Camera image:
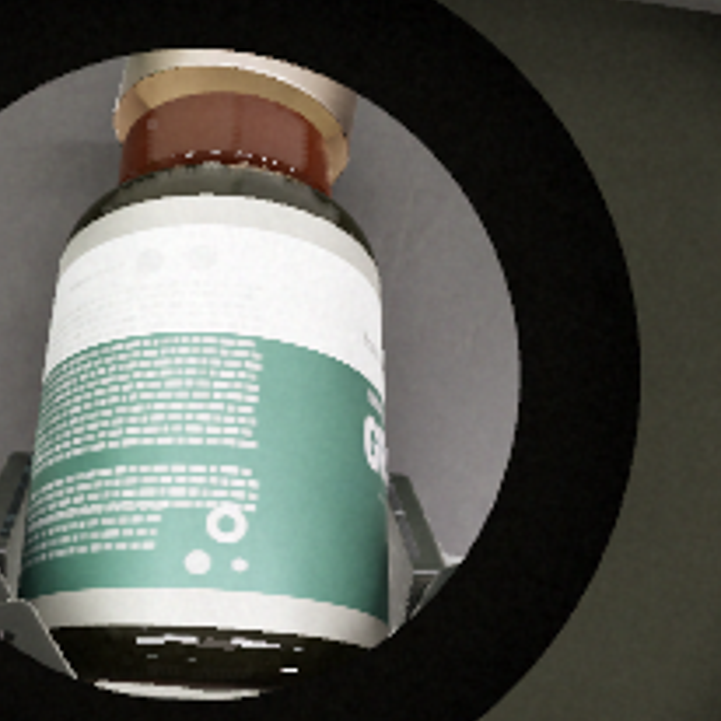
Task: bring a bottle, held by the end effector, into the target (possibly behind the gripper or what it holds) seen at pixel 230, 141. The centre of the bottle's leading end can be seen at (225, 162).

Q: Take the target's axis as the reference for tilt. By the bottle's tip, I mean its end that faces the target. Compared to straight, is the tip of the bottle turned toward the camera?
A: No

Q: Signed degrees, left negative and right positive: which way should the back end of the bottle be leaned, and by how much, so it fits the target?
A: -6°

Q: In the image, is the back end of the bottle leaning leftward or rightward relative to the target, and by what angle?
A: Rightward, 6°

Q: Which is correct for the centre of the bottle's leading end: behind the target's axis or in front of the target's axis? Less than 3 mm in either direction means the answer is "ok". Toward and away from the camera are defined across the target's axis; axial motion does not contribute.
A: ok

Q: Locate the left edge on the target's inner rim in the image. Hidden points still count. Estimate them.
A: (114, 118)

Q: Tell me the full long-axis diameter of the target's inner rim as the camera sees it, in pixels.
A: 231

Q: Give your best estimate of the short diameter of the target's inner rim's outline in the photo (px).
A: 133

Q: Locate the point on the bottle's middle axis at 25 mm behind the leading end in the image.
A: (220, 259)

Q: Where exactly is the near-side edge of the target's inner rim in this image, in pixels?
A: (245, 68)

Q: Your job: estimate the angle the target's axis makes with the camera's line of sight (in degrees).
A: 55

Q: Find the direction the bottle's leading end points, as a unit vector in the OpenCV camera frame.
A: [0.03, -0.83, 0.56]

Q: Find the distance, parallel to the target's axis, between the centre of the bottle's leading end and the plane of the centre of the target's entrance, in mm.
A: 5.8 mm

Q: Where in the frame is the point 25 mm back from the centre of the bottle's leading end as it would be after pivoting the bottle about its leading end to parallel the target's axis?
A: (205, 262)

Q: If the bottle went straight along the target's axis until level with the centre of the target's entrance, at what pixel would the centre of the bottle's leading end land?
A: (230, 140)
